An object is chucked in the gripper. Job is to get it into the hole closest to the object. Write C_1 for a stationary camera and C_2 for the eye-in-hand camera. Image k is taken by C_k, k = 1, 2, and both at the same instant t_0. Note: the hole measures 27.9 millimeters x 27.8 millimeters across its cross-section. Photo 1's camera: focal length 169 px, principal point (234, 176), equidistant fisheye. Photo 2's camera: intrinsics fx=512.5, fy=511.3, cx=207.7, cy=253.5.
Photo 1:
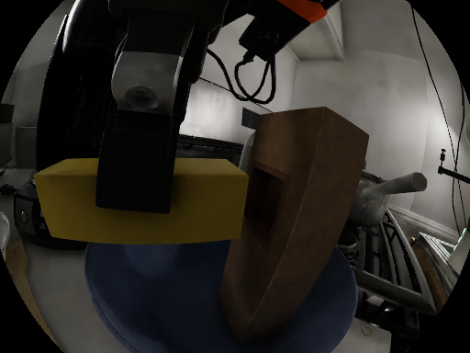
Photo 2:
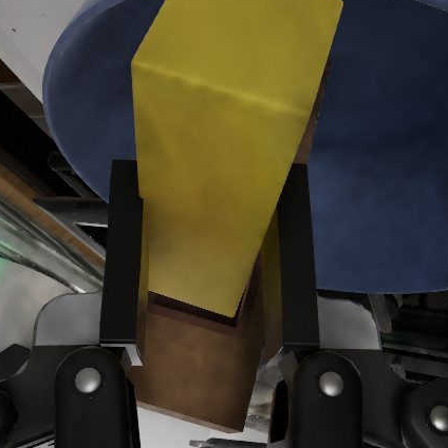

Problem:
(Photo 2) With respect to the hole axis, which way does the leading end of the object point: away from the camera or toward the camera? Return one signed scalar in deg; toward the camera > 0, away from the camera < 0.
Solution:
7

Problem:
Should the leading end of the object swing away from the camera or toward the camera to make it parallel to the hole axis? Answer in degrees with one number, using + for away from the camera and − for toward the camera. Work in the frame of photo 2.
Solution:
7

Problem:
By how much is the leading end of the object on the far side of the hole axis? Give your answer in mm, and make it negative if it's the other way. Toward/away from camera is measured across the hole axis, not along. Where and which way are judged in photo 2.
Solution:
-2.3

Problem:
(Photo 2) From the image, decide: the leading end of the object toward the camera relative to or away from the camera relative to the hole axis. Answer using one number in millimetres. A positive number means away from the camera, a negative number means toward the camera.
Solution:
-2.3

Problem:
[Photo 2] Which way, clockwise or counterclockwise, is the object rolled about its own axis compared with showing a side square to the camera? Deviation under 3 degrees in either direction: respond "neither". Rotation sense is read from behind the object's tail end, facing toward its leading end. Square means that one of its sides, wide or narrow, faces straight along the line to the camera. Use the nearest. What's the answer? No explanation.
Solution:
clockwise

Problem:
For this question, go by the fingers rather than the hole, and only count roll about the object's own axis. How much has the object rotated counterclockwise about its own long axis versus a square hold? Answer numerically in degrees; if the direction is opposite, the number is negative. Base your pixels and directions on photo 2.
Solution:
-18

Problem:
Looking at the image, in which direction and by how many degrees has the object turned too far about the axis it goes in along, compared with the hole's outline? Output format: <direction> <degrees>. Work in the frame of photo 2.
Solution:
clockwise 3

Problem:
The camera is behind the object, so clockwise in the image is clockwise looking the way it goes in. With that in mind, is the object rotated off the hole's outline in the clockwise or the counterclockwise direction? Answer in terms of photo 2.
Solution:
It's rotated off in the clockwise direction.
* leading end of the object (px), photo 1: (233, 195)
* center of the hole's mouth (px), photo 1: (260, 201)
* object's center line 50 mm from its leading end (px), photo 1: (112, 196)
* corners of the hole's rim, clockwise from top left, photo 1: (254, 166), (284, 181), (266, 242), (243, 214)
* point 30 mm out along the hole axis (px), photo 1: (196, 196)
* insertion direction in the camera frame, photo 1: [0.93, 0.12, 0.35]
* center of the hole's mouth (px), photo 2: (206, 274)
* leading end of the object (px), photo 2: (202, 264)
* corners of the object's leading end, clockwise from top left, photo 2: (175, 214), (257, 240), (233, 319), (143, 289)
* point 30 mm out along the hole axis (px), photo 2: (215, 239)
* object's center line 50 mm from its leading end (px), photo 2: (221, 155)
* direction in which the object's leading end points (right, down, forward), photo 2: [-0.09, 0.45, 0.89]
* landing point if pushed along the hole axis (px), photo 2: (199, 279)
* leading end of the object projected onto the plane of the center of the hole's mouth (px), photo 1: (263, 198)
